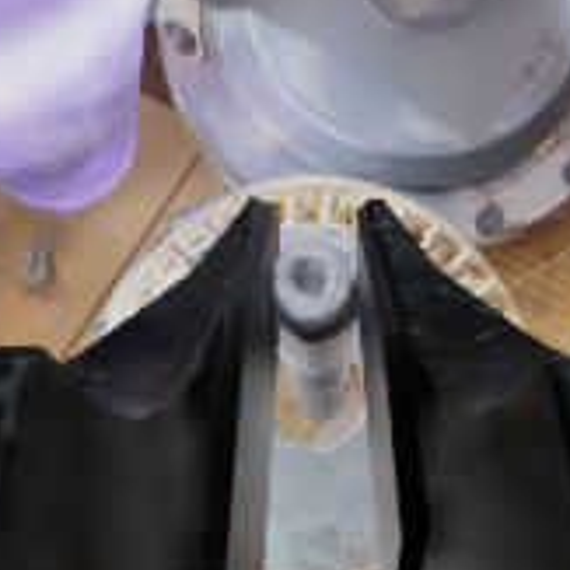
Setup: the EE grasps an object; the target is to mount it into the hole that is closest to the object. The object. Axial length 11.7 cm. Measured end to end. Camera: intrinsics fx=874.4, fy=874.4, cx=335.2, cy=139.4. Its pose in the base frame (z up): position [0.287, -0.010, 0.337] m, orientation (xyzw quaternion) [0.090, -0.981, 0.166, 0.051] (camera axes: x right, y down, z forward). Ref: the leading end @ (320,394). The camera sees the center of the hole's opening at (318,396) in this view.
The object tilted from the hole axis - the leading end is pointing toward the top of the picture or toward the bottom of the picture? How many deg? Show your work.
Leading end at (320,394)
50 mm back along its center line: (318,359)
If it were straight, that would be at (346,385)
The difference has a component of 25.5 px toward the top of the picture
At about 4.74 px/mm, that's 25.5 / 4.74 = 5.4 mm
Its rear end leans asin(5.4 / 50) = 6° that way, so its leading end points toward the bottom of the picture
So: 6° down
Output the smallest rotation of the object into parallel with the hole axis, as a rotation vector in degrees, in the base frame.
[-5, -8, 0]
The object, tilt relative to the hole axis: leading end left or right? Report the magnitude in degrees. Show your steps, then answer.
Leading end at (320,394)
50 mm back along its center line: (318,359)
If it were straight, that would be at (346,385)
The difference has a component of 28.2 px left
At about 4.55 px/mm, that's 28.2 / 4.55 = 6.2 mm
Its rear end leans asin(6.2 / 50) = 7° that way, so its leading end points right
So: 7° right
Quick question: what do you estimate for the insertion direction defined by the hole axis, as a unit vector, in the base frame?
[0.00, 0.00, -1.00]
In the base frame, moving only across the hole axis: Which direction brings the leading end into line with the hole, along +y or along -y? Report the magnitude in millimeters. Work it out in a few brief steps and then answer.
Move right ≈ 0.0 mm, along [-0.99, -0.16, 0.00]
Move toward the bottom of the picture ≈ 0.3 mm, along [-0.16, 0.99, 0.00]
y: 0.0 × -0.16 + 0.3 × 0.99 = 0.3 mm
So: 0.3 mm +y
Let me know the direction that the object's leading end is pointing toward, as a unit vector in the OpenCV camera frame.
[0.00, 0.42, 0.91]
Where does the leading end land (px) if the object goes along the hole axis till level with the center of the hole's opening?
(318,395)
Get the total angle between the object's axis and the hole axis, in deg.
9
